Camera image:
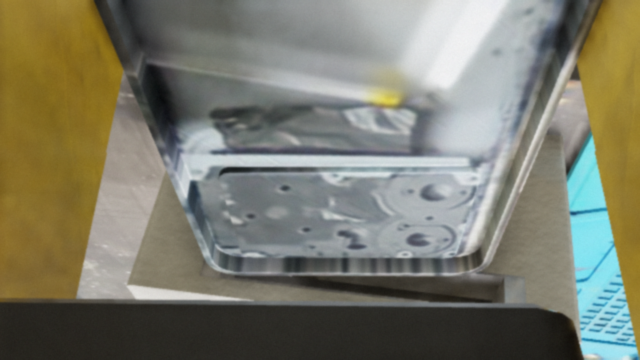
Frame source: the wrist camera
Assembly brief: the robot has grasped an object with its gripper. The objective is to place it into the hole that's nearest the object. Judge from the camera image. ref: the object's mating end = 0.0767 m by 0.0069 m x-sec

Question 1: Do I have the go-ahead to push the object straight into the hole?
Not yet. Twist the object 7° clockwise, as seen from its back end. Move the object 4.2 mm right and 2.8 mm toward the camera. Then push it straight in.
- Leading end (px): (346, 264)
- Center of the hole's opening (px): (360, 276)
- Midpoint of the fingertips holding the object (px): (345, 2)
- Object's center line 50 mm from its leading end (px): (346, 162)
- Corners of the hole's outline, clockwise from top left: (227, 244), (504, 276), (505, 310), (219, 276)
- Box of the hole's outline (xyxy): [219, 244, 505, 310]
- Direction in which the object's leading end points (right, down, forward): [0.04, 0.56, 0.83]
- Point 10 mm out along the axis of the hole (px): (361, 261)
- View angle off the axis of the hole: 24°
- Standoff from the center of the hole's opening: 1.2 mm
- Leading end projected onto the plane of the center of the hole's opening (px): (346, 266)
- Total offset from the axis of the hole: 5.0 mm
